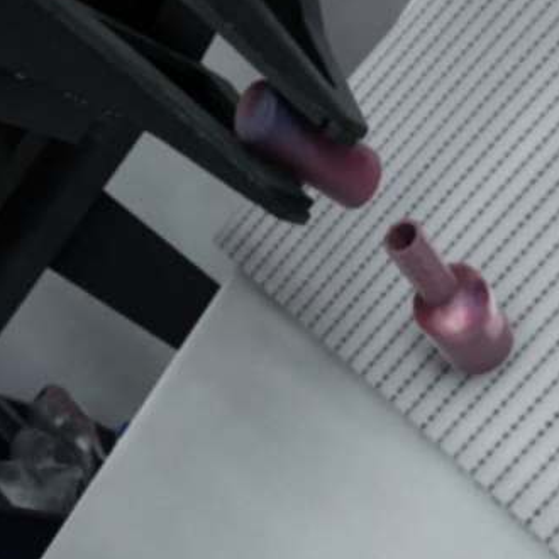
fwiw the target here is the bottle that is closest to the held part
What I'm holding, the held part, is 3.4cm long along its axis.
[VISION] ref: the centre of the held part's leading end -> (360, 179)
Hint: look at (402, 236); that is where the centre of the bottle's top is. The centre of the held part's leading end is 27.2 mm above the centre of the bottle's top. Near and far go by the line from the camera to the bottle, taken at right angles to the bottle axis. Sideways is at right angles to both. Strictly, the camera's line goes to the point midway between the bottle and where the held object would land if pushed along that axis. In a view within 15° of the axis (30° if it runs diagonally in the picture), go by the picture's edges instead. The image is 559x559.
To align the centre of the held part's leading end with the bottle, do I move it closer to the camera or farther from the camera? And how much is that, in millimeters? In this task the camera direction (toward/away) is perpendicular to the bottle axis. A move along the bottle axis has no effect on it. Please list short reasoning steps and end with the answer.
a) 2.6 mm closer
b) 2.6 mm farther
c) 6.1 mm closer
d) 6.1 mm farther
Lower end at (360, 179), bottle at (402, 236)
Gap along the axis ≈ 27.2 mm
Pushed straight on, it lands at (405, 242)
Its miss has a component of 6.9 px closer to the camera
Scale that way ≈ 2.62 px/mm
Offset = 6.9 / 2.62 = 2.6 mm
Answer: b
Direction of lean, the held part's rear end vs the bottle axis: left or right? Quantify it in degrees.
Left, 17°
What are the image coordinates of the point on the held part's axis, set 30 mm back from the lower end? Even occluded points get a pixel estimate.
(265, 119)
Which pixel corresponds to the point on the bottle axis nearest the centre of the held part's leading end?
(356, 173)
